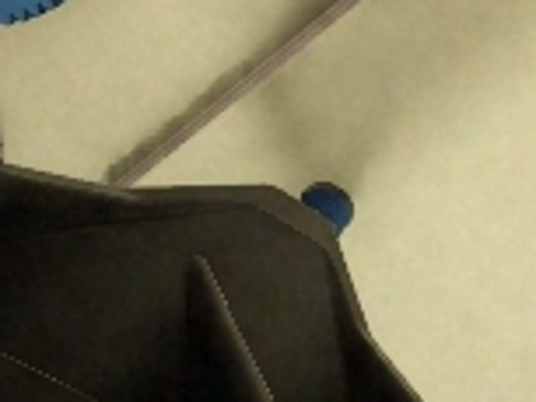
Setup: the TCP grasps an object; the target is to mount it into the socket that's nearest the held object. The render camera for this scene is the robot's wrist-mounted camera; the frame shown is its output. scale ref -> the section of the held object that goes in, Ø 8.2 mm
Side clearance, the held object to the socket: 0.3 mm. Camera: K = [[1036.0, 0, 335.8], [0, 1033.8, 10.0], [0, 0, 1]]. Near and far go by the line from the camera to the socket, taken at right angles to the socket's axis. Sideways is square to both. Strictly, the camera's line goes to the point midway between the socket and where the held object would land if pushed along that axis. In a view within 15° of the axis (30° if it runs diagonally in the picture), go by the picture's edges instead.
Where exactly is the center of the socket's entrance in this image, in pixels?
(326, 207)
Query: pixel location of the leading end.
(324, 210)
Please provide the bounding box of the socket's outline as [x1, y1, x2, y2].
[299, 182, 353, 232]
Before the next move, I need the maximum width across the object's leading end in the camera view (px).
53 px
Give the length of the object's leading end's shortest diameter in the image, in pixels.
45 px
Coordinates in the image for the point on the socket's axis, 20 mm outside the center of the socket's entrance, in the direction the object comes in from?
(285, 276)
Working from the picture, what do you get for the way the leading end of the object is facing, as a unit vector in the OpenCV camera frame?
[0.25, -0.26, 0.93]
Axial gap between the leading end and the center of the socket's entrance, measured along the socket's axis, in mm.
1.7 mm
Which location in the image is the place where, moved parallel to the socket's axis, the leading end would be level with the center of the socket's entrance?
(327, 205)
